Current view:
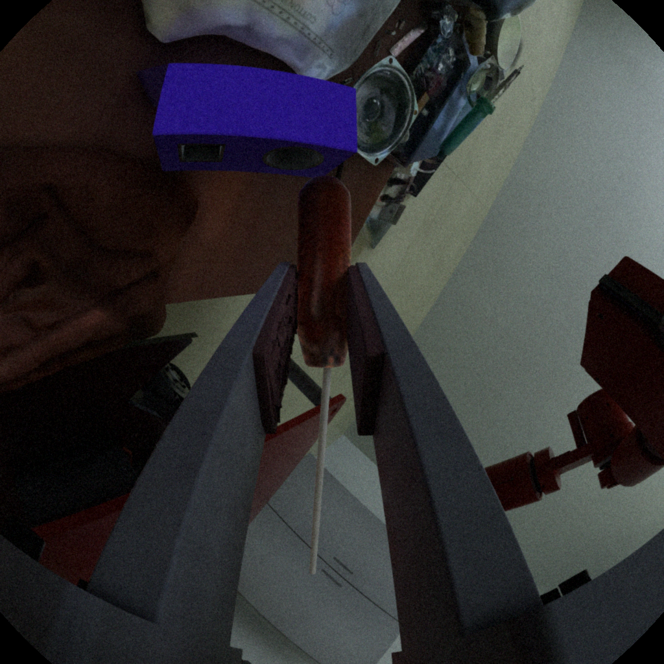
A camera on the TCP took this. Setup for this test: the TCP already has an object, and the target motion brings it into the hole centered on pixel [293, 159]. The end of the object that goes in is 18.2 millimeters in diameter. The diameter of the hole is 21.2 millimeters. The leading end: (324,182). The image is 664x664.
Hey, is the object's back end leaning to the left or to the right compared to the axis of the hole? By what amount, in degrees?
1 deg left
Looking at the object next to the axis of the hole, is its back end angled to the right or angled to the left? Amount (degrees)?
1 deg left
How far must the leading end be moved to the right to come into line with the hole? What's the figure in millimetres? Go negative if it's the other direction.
-12.1
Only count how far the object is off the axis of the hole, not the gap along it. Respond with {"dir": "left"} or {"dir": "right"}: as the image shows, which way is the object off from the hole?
{"dir": "right"}
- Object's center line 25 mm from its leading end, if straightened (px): (324,251)
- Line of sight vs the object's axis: 60 deg
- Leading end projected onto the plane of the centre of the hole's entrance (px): (324,144)
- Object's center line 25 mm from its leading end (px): (323,248)
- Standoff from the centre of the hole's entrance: 15.6 mm
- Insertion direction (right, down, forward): [0.00, -0.99, -0.17]
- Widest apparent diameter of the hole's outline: 52 px
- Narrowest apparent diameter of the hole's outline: 20 px
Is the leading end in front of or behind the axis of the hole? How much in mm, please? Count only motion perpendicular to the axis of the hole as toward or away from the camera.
14.7 mm in front
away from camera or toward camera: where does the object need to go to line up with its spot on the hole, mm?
away from camera, 14.7 mm
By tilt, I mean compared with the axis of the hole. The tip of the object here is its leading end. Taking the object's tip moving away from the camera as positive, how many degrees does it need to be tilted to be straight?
-11°
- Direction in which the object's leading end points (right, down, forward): [0.01, -1.00, 0.03]
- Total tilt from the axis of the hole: 12 deg
